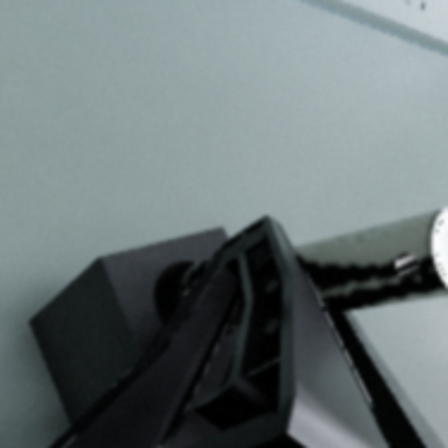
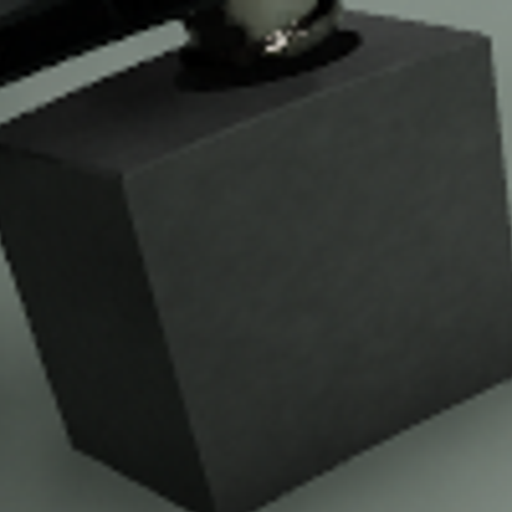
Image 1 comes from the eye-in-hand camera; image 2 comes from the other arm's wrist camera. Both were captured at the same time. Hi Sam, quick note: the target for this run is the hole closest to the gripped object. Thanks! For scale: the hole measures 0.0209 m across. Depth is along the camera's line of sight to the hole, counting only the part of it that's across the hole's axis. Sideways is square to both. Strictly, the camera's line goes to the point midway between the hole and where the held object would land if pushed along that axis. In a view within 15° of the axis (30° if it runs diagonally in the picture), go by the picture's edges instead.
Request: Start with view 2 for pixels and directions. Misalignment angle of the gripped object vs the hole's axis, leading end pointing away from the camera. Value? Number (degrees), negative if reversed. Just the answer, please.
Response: 7

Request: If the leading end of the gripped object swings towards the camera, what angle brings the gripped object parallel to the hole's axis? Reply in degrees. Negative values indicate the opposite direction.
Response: 7

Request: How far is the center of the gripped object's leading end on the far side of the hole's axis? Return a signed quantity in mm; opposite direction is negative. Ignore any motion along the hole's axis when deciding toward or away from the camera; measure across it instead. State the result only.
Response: -2

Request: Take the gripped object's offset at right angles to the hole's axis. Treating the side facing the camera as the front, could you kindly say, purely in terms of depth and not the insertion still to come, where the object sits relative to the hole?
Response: In front of it
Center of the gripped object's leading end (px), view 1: (208, 300)
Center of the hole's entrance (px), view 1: (193, 302)
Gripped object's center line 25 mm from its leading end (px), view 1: (284, 284)
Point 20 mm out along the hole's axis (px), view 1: (243, 272)
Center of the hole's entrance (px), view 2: (266, 58)
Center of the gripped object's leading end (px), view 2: (265, 41)
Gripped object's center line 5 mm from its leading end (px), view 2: (249, 7)
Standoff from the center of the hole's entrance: 3 mm
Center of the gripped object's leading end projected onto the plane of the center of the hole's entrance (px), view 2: (269, 62)
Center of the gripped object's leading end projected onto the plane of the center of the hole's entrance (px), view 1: (202, 304)
